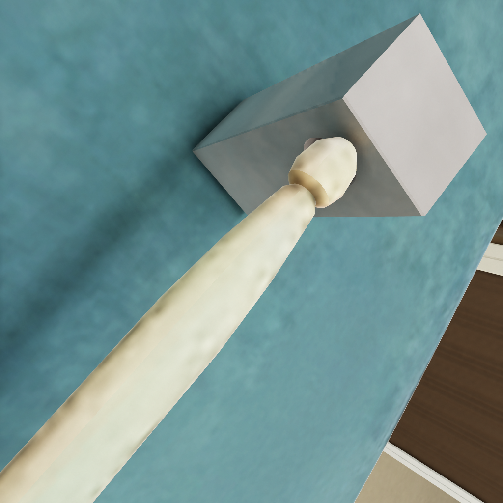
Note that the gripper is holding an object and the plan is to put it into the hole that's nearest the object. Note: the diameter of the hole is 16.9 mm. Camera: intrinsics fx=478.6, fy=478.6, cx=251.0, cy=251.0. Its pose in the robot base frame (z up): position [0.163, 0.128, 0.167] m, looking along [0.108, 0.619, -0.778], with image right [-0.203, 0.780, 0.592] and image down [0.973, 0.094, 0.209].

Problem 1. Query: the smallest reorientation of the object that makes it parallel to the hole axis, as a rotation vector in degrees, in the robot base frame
[0, 0, 0]
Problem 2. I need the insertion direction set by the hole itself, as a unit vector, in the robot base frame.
[-0.80, 0.60, 0.00]
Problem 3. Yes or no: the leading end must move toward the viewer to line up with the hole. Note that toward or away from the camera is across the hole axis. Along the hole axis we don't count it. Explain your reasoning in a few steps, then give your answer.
Leading end at (348, 143), hole at (329, 162)
Gap along the axis ≈ 1.1 mm
Pushed straight in, it lands at (350, 140)
Its miss has a component of 30.4 px toward the viewer
Scale that way ≈ 2.19 px/mm
Offset = 30.4 / 2.19 = 13.9 mm
Answer: no
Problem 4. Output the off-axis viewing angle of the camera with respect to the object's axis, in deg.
56
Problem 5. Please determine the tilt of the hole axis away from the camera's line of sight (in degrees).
59
